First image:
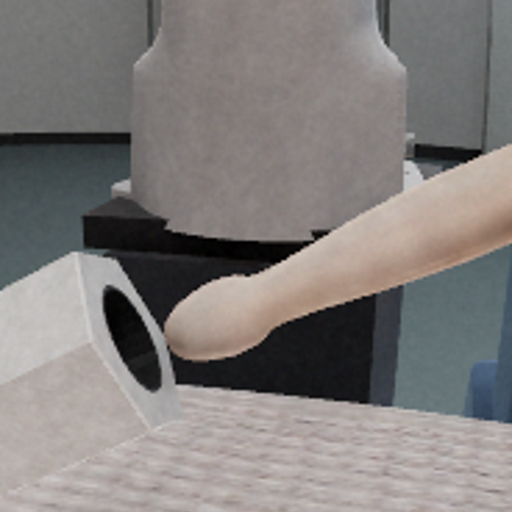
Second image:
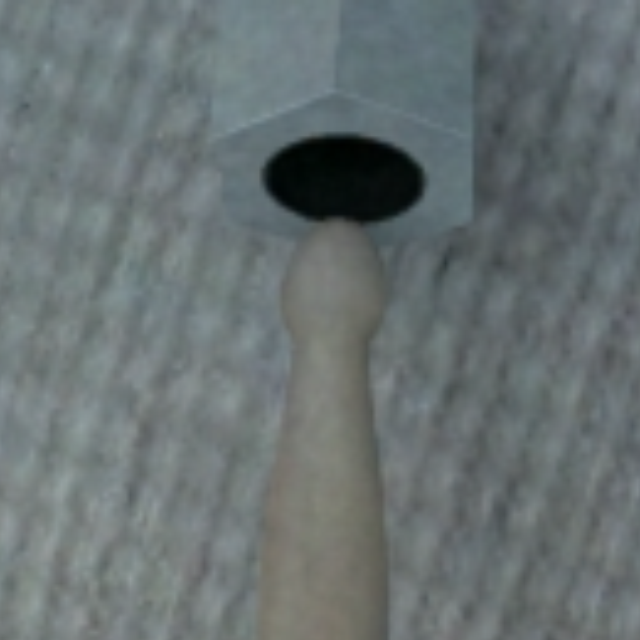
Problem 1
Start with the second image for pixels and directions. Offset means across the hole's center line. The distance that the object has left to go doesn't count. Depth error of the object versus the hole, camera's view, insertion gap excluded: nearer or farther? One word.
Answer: farther

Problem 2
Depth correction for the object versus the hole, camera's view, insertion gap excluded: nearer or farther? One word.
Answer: nearer

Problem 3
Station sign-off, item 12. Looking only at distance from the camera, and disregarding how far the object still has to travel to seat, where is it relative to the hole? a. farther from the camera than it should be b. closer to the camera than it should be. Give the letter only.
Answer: a
